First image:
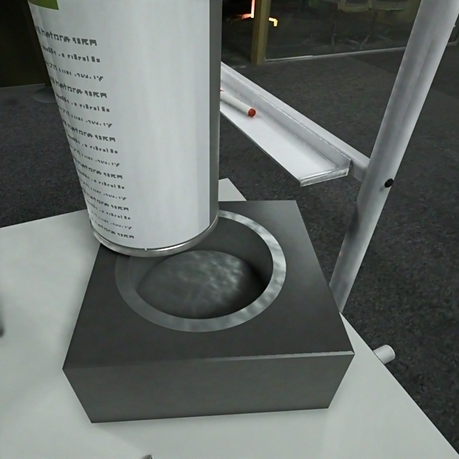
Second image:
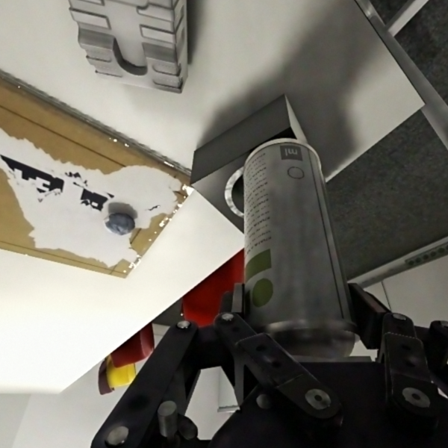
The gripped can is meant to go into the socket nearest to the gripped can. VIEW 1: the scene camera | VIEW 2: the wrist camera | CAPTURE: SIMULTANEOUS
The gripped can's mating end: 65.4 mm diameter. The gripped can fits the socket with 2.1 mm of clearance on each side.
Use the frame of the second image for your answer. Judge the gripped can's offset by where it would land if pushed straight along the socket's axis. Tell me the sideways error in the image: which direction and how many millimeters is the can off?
Right, 15.1 mm

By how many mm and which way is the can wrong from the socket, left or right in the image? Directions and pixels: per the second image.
15.1 mm right

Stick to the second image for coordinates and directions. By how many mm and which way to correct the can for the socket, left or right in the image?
15.1 mm left

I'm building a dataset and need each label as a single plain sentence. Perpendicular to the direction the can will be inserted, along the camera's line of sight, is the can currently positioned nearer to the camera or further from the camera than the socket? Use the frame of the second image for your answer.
It is positioned nearer to the camera.

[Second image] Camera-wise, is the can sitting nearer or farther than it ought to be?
nearer

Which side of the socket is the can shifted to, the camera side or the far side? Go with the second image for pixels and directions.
The camera side, 31.4 mm.
